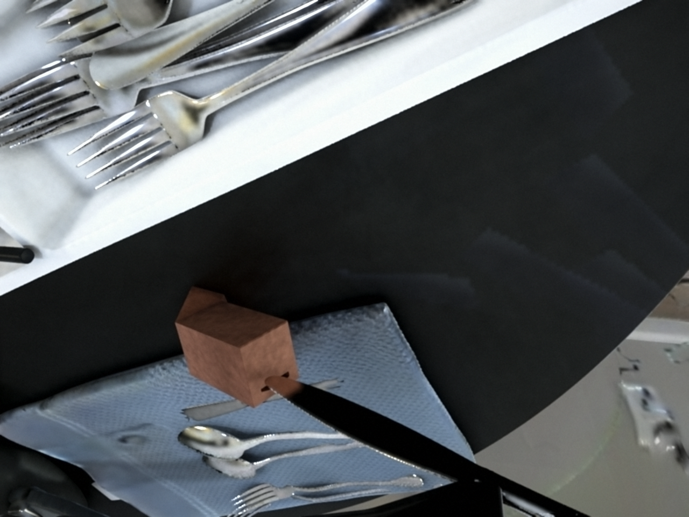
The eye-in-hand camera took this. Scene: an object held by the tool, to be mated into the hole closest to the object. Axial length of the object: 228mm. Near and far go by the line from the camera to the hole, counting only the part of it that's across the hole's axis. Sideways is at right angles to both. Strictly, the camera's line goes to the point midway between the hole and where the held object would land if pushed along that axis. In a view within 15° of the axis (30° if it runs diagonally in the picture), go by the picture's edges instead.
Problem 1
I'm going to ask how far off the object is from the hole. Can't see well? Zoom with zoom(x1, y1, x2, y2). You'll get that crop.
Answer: zoom(210, 300, 400, 490)
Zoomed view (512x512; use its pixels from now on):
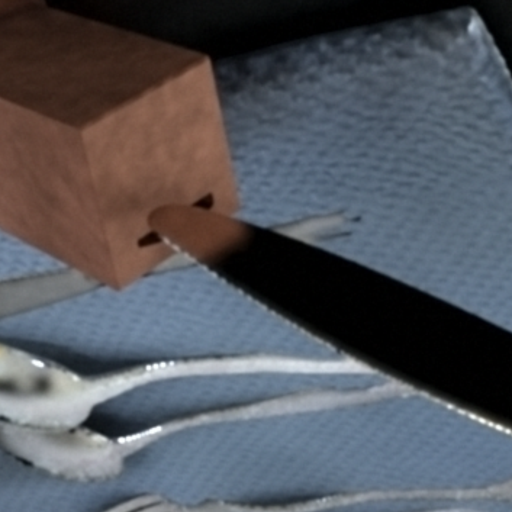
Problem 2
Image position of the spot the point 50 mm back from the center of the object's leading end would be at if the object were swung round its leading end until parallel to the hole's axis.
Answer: x=354, y=299
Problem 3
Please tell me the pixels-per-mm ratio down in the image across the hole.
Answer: 5.5
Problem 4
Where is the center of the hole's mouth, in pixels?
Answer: x=177, y=224
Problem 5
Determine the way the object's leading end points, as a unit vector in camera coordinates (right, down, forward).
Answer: [-0.72, -0.13, 0.68]
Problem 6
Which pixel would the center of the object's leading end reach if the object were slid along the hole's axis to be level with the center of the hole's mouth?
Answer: x=141, y=205
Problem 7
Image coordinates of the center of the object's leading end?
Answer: x=154, y=210
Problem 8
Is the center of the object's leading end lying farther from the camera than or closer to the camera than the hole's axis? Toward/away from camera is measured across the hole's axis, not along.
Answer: closer
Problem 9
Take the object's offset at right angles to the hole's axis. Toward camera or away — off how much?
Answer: 10.2 mm toward the camera.
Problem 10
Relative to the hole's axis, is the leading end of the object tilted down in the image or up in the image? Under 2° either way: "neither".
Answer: neither
